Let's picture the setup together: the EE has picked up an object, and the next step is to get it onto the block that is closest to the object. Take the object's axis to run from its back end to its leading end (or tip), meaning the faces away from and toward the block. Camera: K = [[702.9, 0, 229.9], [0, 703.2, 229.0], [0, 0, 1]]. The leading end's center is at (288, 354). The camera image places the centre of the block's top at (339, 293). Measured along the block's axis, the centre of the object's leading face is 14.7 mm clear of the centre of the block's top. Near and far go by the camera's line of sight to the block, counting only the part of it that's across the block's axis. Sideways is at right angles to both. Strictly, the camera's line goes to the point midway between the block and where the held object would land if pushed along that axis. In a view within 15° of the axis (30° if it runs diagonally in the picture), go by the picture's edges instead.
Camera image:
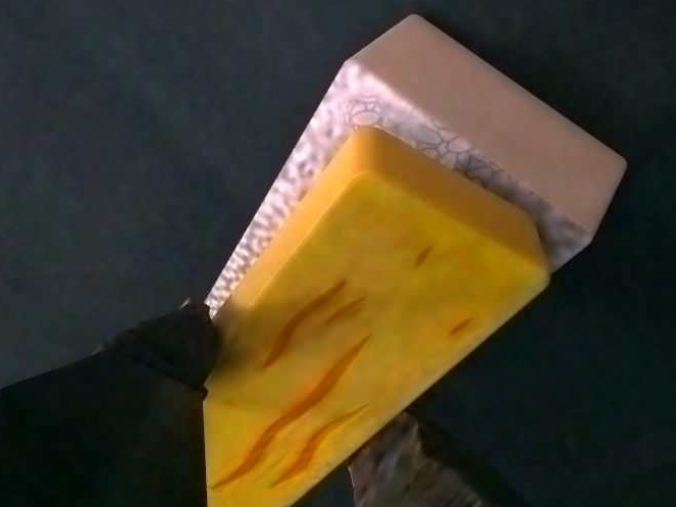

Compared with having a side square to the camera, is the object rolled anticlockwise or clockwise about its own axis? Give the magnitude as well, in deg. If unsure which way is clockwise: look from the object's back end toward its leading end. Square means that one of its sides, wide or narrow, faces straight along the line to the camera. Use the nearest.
Clockwise, 26.3°
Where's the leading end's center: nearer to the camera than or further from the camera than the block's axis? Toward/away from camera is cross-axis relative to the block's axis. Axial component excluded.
Further
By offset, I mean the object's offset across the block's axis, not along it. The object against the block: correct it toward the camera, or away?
toward the camera
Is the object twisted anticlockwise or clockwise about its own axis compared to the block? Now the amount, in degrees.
Clockwise, 4.1°
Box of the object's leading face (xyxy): [114, 116, 545, 501]
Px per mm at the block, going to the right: 6.4
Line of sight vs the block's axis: 46.3°
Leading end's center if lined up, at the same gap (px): (291, 348)
